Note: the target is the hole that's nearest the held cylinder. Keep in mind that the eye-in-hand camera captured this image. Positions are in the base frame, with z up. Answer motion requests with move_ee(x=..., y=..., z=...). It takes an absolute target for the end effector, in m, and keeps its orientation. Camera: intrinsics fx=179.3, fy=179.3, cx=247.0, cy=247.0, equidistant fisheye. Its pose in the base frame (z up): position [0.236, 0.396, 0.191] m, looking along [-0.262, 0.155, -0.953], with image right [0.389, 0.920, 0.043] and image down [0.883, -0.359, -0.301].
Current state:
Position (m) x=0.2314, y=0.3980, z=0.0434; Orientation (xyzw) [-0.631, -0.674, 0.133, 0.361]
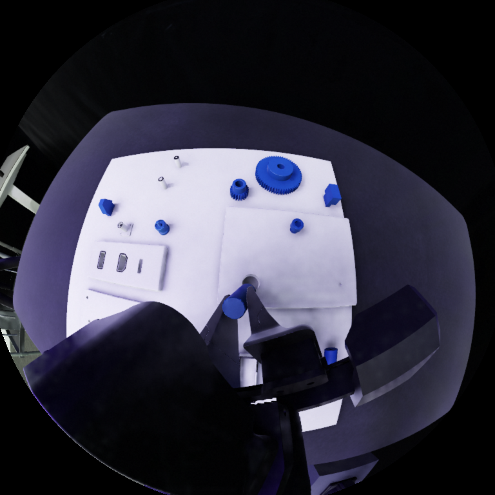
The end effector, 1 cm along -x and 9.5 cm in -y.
move_ee(x=0.2214, y=0.3030, z=0.0434)

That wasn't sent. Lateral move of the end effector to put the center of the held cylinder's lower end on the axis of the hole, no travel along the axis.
move_ee(x=0.2245, y=0.4049, z=0.0434)
